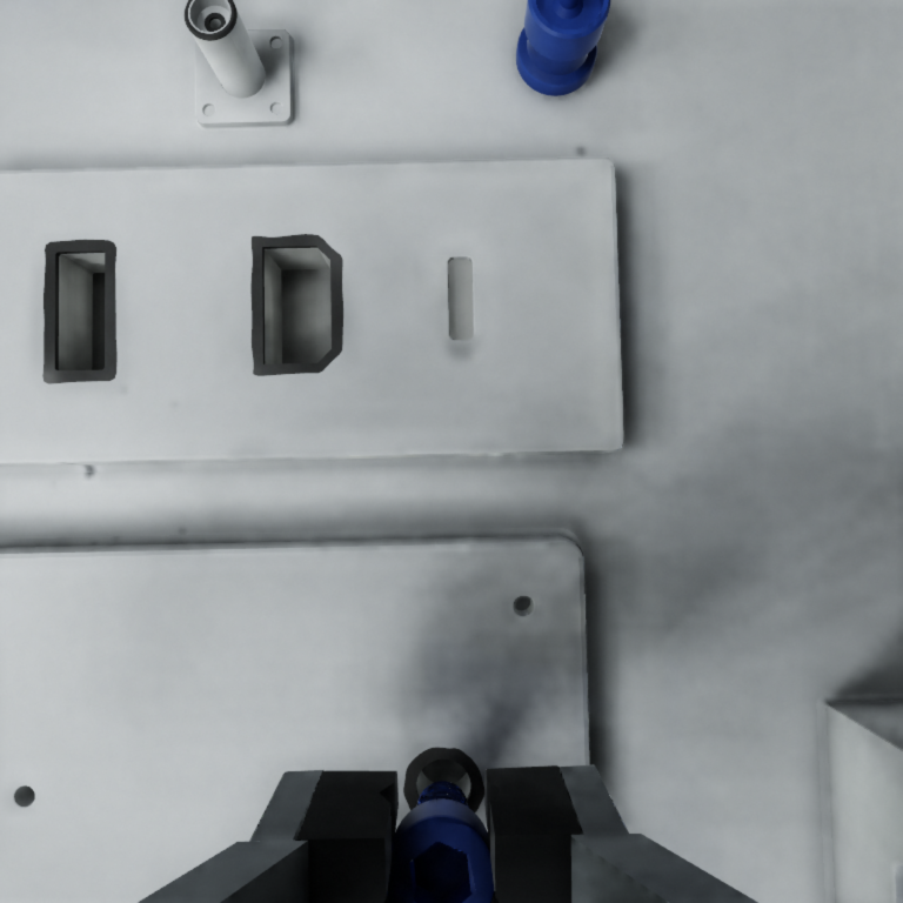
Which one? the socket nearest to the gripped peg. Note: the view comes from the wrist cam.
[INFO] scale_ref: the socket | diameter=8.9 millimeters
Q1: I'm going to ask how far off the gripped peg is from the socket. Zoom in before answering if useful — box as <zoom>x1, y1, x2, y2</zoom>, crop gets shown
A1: <zoom>320, 643, 580, 903</zoom>
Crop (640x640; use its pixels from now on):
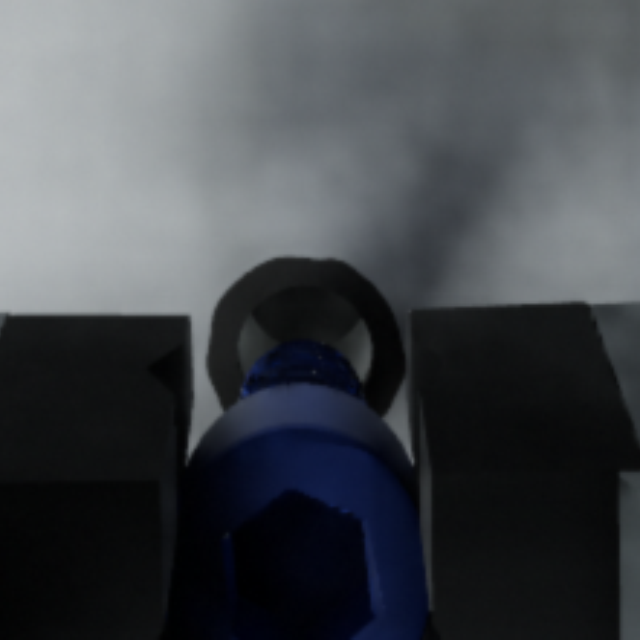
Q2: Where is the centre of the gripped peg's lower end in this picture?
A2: (302, 407)
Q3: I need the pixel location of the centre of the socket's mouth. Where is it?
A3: (304, 354)
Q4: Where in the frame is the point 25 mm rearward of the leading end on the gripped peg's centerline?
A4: (298, 552)
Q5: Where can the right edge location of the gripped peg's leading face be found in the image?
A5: (366, 409)
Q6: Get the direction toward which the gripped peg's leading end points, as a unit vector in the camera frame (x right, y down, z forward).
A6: [-0.01, 0.27, 0.96]
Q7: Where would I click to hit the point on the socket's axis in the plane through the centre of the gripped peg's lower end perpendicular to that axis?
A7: (304, 368)
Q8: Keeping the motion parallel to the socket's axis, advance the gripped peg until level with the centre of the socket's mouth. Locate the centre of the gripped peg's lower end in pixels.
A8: (302, 392)
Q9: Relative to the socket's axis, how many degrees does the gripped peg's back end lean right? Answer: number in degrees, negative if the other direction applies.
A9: 0
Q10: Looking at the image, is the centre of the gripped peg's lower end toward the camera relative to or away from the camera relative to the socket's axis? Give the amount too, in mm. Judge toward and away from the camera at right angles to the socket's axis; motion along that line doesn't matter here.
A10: away, 2.5 mm
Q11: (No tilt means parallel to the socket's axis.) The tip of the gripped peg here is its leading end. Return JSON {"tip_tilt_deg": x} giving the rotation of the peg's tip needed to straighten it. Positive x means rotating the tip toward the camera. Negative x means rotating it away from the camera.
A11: {"tip_tilt_deg": 13}
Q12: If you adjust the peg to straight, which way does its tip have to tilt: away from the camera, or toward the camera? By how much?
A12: Toward the camera, 13 degrees
